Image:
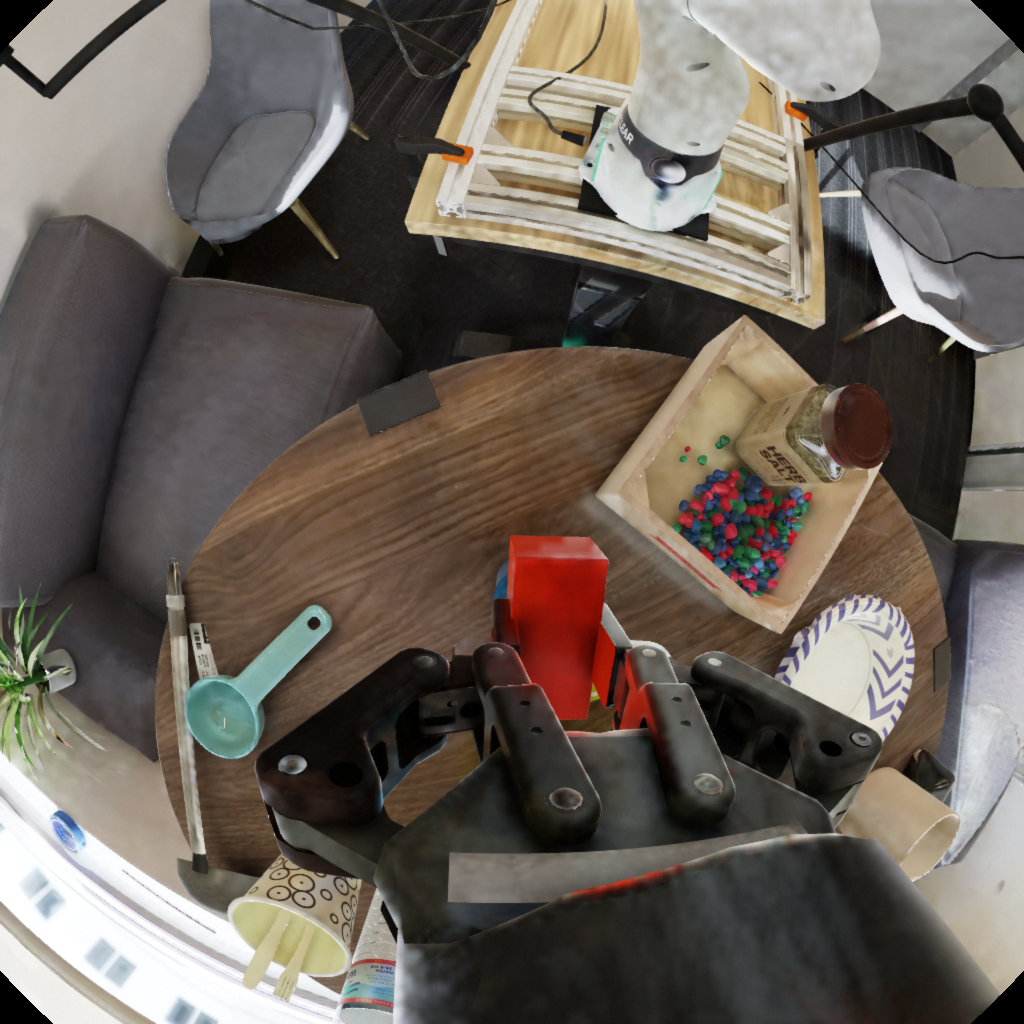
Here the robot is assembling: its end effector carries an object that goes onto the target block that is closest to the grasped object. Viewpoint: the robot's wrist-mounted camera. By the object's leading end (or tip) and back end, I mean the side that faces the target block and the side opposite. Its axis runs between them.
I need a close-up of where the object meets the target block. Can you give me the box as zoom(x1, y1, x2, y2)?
zoom(460, 470, 720, 730)
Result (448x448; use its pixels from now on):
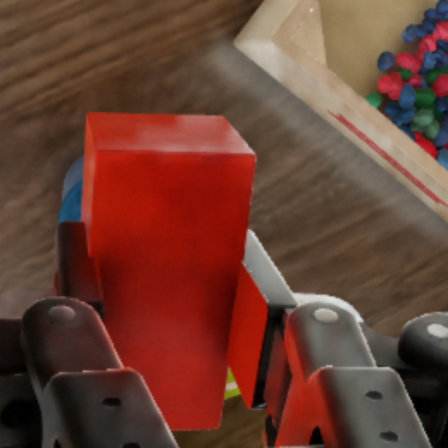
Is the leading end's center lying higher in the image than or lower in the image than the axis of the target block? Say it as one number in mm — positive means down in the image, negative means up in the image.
-8.4
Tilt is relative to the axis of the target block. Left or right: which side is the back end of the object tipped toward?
Right
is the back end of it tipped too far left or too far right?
right
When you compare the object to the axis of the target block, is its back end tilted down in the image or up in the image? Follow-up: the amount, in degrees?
down, 9°
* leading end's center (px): [145, 243]
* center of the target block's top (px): [107, 222]
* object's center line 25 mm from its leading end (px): [162, 294]
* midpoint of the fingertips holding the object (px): [150, 266]
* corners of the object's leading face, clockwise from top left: [86, 110], [223, 115], [195, 358], [71, 358]
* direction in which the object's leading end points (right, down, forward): [-0.07, -0.20, 0.98]
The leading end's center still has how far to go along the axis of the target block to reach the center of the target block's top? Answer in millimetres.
Hard to tell from nearly end-on: probably 48 to 73 mm. A look from the side would help.
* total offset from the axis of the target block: 10.6 mm
